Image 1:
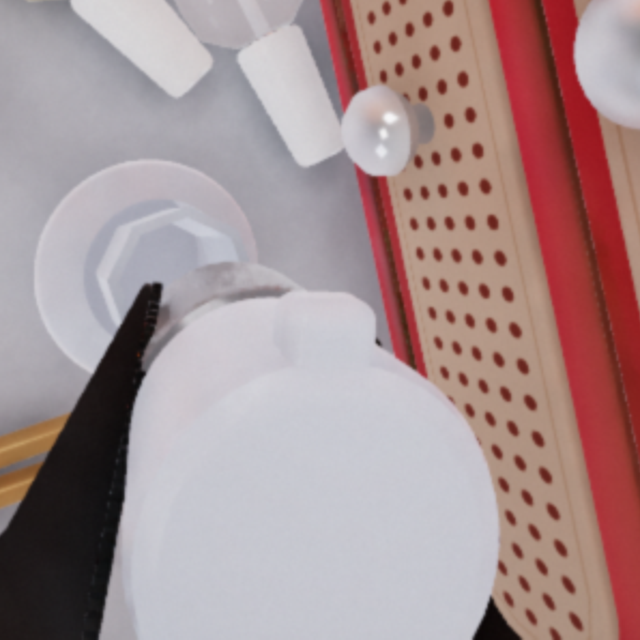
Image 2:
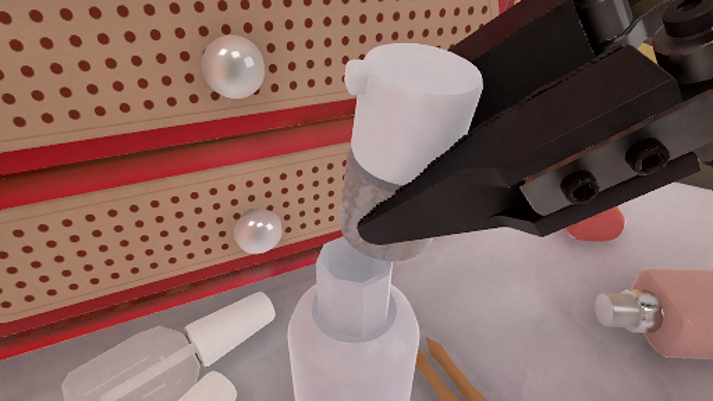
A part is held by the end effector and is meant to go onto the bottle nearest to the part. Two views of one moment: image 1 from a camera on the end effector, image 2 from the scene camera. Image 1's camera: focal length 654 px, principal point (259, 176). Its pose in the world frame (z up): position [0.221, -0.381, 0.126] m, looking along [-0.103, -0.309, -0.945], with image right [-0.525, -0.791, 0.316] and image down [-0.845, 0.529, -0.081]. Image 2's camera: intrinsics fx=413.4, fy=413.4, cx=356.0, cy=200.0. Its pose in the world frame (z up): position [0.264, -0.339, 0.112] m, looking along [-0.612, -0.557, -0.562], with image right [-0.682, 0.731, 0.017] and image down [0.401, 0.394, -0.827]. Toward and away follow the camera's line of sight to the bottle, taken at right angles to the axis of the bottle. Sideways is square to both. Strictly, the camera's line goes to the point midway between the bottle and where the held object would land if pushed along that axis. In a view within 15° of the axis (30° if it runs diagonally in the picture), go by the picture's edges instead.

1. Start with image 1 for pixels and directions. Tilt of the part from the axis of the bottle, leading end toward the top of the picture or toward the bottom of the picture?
Up
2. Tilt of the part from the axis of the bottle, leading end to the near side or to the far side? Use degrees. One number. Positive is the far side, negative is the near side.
6
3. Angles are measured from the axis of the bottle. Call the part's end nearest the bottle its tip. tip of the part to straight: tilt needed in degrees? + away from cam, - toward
-6°
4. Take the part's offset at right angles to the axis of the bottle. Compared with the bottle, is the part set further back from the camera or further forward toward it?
Further back
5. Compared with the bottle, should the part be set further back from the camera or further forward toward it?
Further forward
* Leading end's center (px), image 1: (230, 358)
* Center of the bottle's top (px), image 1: (185, 282)
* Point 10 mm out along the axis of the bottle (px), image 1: (202, 288)
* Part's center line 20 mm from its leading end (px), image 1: (256, 412)
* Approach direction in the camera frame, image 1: [-0.32, 0.08, 0.95]
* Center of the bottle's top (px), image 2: (355, 258)
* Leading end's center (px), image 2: (385, 226)
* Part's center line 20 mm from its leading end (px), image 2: (399, 166)
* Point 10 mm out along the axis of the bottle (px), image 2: (355, 228)
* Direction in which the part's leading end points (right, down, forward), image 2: [-0.12, 0.74, 0.66]
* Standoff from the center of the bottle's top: 5 mm
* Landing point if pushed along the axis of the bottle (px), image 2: (384, 242)
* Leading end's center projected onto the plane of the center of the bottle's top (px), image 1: (219, 351)
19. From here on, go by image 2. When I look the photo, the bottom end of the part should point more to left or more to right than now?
right
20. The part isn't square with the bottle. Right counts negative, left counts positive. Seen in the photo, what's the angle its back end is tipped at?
-6°
